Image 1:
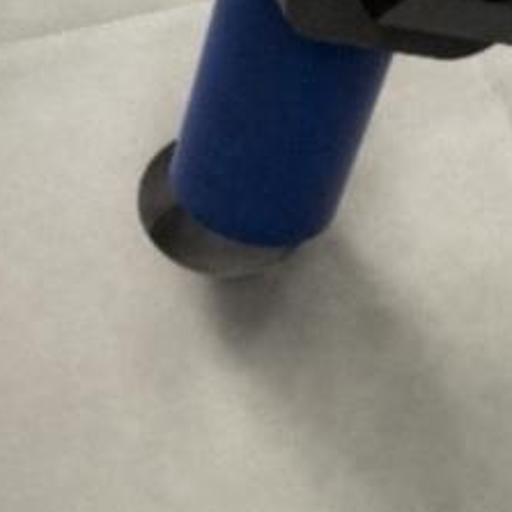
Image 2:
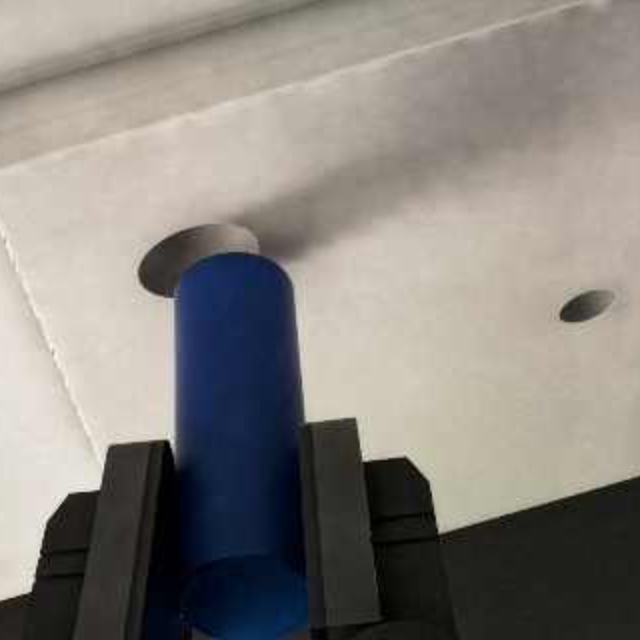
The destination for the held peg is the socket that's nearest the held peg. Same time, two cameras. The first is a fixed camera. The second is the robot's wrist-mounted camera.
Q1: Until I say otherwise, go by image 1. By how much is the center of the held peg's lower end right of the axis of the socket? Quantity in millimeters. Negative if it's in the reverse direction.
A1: 2.6
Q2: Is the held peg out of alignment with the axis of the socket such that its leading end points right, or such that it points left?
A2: left
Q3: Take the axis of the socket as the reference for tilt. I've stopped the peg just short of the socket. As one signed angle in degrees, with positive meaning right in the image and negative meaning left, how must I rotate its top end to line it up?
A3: -9°
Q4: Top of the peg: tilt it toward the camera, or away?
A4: Toward
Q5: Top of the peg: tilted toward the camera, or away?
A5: Away
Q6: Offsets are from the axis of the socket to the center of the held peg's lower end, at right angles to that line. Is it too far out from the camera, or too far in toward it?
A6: Too far in toward the camera, 2.4 mm.
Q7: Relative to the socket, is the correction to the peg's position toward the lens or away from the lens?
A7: Away from the lens
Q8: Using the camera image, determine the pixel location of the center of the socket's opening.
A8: x=227, y=200
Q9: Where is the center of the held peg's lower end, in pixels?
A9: x=254, y=188
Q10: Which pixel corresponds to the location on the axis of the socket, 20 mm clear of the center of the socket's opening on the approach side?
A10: x=232, y=96
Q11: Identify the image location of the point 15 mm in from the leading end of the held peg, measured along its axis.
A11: x=290, y=76
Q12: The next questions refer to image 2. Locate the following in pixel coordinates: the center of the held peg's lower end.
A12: x=234, y=293
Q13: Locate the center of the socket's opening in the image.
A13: x=199, y=262
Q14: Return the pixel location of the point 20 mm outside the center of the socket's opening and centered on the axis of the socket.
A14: x=237, y=386
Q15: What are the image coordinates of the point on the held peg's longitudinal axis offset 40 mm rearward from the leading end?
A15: x=245, y=536
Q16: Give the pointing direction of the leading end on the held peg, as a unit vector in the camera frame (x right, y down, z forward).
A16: [0.01, -0.65, 0.76]
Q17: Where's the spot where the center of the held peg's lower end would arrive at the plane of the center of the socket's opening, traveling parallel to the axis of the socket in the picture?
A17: x=220, y=250
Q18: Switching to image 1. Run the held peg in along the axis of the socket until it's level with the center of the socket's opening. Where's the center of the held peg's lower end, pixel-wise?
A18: x=252, y=223
